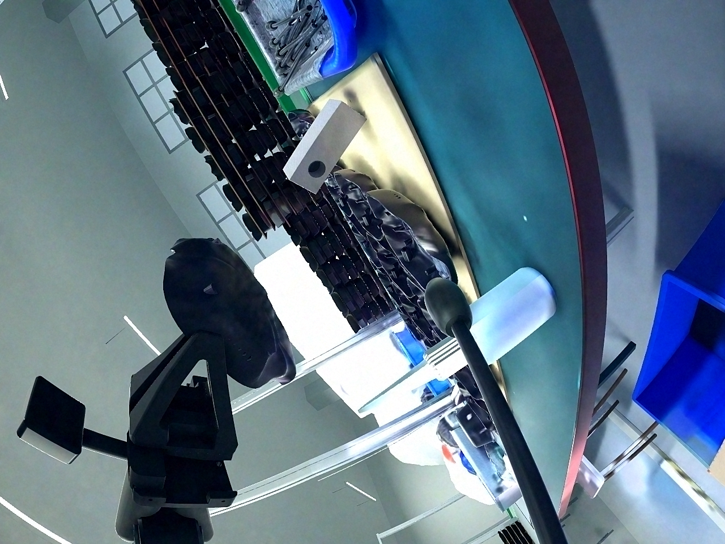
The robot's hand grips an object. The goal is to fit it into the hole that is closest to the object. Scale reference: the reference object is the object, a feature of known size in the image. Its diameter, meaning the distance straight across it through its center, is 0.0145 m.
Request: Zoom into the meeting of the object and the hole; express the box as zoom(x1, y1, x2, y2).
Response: zoom(220, 100, 570, 450)
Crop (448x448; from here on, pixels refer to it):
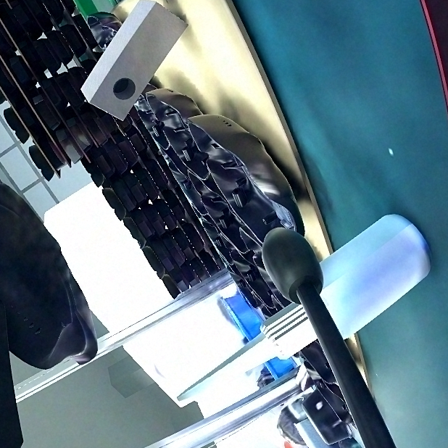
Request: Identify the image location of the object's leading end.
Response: (278, 240)
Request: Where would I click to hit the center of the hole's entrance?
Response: (124, 88)
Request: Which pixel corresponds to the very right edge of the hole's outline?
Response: (135, 87)
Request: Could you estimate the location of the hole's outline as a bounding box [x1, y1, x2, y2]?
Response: [113, 77, 135, 99]
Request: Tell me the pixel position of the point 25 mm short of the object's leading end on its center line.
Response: (300, 285)
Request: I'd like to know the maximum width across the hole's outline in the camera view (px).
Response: 23
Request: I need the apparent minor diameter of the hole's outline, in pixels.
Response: 21
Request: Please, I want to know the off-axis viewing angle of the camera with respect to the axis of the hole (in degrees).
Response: 21
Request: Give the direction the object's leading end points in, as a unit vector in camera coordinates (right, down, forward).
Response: [-0.03, -0.42, 0.91]
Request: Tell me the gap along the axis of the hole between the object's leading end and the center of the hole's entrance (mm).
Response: 182.5
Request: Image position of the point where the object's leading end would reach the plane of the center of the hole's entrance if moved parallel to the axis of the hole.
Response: (127, 86)
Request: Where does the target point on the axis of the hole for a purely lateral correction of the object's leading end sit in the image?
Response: (272, 246)
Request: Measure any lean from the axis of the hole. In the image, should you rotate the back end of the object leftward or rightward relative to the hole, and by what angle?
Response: Rightward, 19°
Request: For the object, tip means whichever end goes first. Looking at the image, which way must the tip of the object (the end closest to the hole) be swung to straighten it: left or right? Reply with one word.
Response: left
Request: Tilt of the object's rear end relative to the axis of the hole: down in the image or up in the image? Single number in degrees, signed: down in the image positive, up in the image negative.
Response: -10
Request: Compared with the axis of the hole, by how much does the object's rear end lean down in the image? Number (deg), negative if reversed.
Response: -10
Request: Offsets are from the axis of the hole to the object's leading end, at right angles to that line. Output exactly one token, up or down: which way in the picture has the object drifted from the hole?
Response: up
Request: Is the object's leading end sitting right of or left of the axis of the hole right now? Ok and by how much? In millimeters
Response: 2.2 mm right
